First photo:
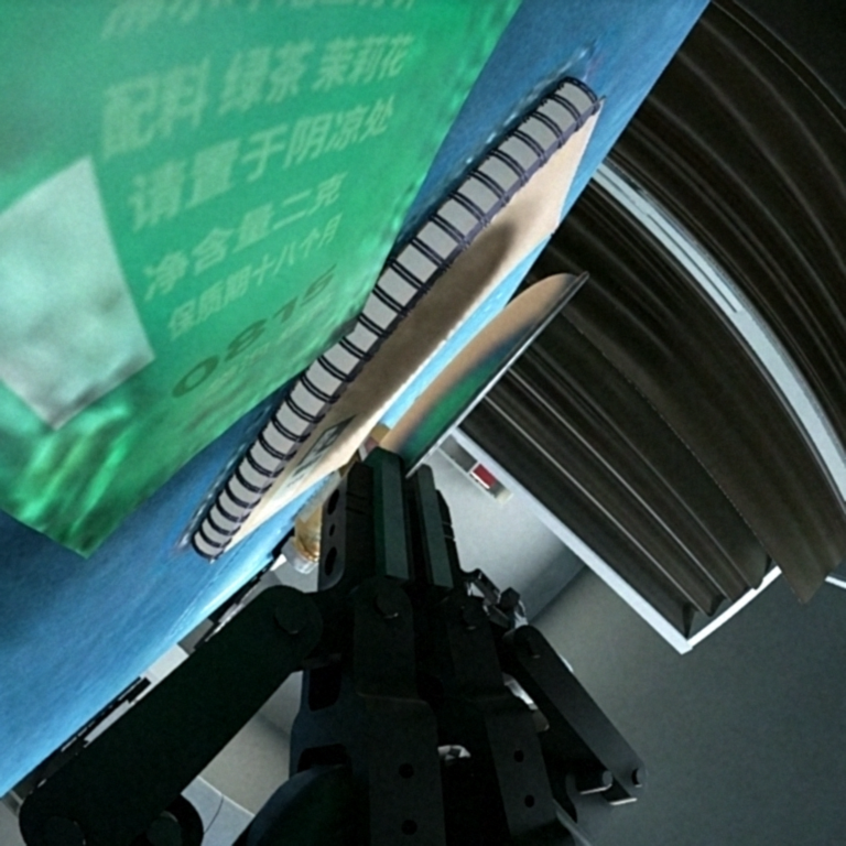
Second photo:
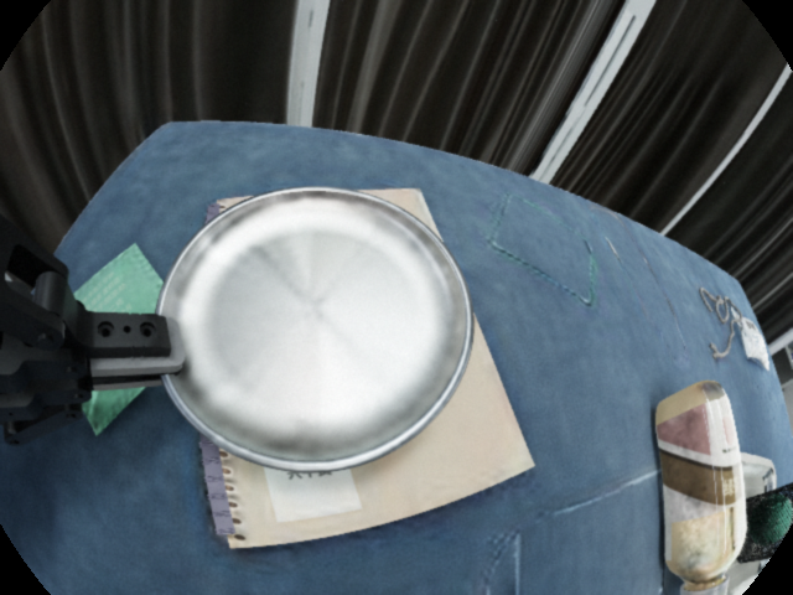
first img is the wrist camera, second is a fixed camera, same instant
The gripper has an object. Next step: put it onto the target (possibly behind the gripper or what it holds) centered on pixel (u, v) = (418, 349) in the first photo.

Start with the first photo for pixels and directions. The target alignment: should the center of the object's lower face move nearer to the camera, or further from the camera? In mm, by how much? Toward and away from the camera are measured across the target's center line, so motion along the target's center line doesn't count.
further, 12.9 mm
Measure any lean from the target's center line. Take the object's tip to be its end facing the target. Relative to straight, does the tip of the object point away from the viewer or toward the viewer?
away
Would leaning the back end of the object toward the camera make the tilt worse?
Yes
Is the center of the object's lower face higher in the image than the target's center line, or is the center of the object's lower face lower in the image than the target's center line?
lower
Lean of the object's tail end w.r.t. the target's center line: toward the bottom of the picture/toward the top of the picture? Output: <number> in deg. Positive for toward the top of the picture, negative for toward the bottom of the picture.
0.7
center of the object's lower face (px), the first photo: (440, 390)
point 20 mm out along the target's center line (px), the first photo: (453, 380)
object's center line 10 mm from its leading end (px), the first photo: (459, 408)
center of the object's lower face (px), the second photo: (314, 308)
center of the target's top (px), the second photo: (340, 317)
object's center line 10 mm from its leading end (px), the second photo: (312, 295)
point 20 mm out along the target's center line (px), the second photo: (343, 296)
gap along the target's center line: 19.4 mm
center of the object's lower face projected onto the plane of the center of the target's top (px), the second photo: (313, 328)
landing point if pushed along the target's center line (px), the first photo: (404, 357)
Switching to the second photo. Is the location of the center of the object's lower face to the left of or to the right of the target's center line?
left
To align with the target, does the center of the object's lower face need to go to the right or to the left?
right
